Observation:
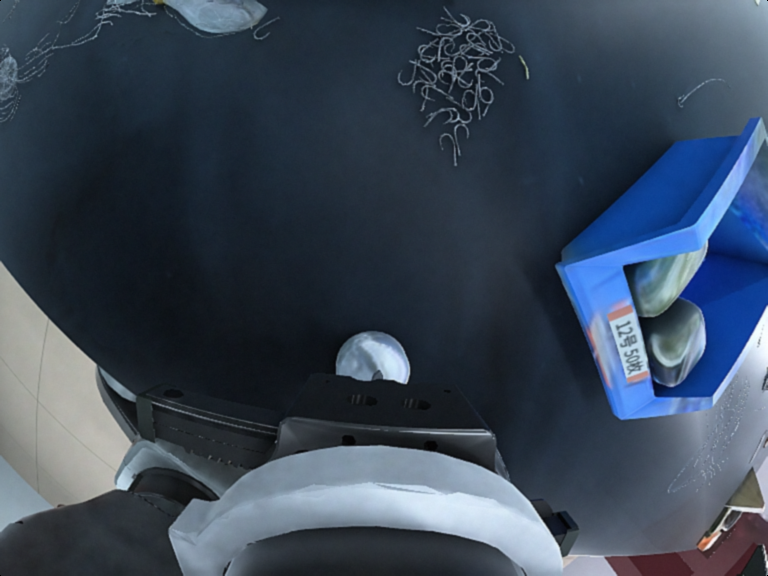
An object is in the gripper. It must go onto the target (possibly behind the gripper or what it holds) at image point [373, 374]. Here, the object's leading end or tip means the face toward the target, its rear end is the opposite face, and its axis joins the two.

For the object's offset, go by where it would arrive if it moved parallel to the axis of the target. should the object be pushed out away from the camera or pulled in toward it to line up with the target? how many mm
pulled in toward the camera, 3 mm
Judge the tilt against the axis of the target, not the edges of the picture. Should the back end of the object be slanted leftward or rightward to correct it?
It should be slanted rightward.
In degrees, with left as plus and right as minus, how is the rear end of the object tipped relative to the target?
+7°
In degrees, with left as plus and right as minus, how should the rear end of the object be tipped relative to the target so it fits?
-7°
